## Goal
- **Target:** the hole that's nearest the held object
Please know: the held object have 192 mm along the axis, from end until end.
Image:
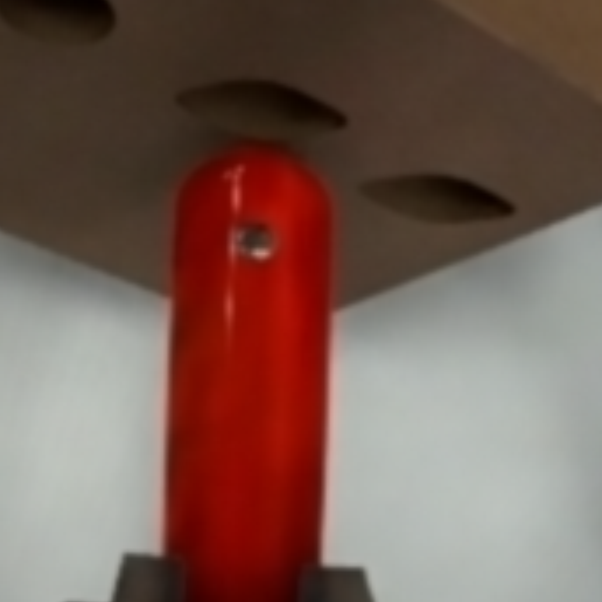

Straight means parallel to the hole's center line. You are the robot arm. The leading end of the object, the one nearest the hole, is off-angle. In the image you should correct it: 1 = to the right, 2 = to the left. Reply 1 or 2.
1
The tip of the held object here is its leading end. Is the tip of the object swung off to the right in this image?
No.
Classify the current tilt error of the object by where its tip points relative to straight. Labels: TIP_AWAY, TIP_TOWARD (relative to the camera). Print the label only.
TIP_AWAY
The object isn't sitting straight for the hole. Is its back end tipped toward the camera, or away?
Toward
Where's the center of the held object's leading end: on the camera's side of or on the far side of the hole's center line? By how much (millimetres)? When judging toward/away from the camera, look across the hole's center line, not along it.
far side, 8.8 mm
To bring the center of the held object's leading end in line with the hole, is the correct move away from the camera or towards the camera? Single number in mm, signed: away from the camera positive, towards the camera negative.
-8.8
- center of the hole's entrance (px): (261,110)
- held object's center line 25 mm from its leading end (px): (250,328)
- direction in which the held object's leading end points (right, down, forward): [0.05, -0.89, 0.45]
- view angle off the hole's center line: 58°
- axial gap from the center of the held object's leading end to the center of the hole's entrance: 1.4 mm
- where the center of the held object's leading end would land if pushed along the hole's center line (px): (257,146)
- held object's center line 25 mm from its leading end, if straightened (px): (228,336)
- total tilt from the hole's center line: 8°
